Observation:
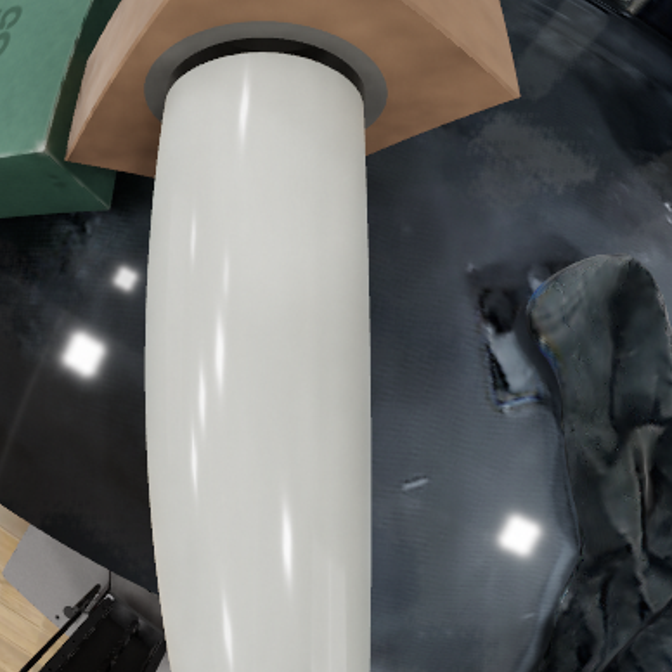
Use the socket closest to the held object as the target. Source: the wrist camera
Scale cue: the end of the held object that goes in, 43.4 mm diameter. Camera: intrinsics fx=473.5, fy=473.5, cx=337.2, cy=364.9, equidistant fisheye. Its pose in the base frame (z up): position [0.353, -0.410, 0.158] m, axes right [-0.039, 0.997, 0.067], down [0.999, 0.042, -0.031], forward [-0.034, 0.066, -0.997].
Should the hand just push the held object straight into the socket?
Yes. It's lined up and straight, so guide it straight in.
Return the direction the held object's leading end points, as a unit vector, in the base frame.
[-1.00, -0.05, 0.00]
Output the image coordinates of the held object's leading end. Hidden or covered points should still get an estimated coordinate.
(264, 109)
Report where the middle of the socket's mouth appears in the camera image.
(265, 100)
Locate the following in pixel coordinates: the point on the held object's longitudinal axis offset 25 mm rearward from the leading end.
(259, 212)
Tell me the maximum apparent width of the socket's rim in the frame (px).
200
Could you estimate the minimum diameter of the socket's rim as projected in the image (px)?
108
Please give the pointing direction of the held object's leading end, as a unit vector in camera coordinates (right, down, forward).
[-0.01, -1.00, 0.03]
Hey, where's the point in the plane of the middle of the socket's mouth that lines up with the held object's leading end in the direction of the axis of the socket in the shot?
(264, 101)
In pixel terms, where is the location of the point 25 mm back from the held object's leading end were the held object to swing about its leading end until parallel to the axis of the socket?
(258, 212)
